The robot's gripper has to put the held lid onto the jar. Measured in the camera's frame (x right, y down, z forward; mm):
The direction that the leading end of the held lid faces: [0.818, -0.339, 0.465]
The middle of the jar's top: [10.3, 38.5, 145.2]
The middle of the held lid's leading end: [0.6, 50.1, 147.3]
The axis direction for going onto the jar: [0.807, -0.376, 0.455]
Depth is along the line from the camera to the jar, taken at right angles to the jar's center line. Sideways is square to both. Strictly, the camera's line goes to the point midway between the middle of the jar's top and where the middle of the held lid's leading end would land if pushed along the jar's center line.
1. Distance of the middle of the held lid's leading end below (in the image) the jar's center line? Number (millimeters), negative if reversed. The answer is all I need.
+3.7
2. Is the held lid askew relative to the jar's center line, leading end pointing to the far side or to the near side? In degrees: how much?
Far side, 1 degree
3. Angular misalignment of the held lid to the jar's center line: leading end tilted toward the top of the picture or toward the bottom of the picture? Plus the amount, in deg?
Down, 2 degrees
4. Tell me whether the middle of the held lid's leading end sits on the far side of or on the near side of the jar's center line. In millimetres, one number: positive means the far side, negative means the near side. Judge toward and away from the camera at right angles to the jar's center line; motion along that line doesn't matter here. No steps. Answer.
+9.7
